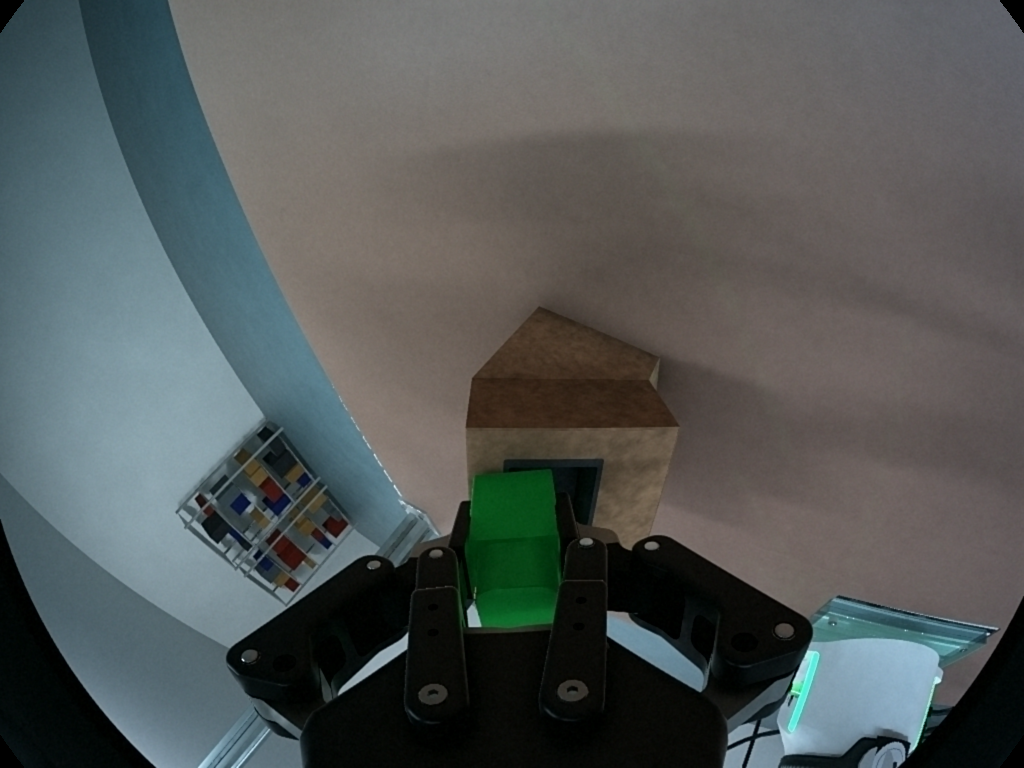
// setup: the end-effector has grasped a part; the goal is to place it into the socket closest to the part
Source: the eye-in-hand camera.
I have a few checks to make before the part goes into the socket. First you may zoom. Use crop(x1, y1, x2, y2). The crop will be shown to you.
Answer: crop(320, 360, 640, 680)
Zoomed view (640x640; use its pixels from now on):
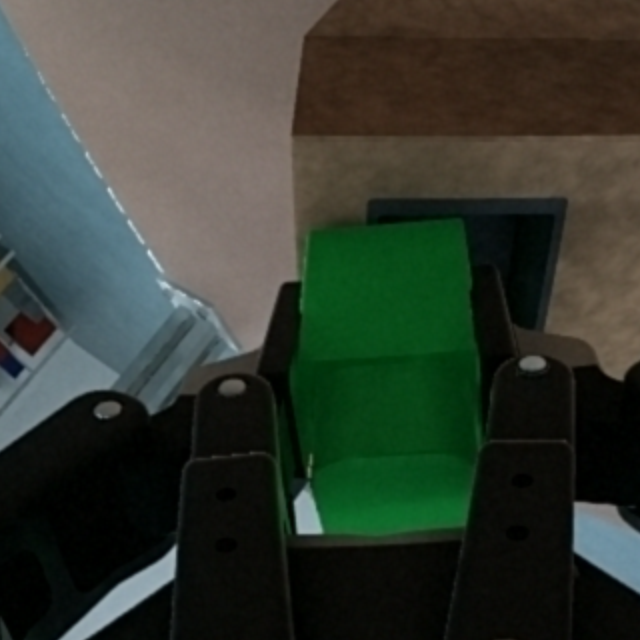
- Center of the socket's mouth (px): (455, 332)
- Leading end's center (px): (397, 333)
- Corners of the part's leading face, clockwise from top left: (306, 228), (462, 216), (471, 416), (343, 425)
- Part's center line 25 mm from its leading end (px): (400, 419)
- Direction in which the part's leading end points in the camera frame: [-0.01, -0.43, 0.90]
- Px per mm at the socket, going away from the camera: 3.0
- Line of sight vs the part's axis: 45°
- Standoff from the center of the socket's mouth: 1.7 mm
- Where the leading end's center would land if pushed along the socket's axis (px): (396, 328)
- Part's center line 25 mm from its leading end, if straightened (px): (401, 420)
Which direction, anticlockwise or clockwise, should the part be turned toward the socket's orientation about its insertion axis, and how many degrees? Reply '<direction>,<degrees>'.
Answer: clockwise,6
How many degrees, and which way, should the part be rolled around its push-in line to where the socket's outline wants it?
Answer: 6° clockwise.
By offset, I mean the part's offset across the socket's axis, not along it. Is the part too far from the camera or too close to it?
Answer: Too close to the camera, by 3.2 mm.
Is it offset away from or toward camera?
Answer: Toward
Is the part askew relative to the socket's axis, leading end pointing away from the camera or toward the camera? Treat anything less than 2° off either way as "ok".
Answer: ok
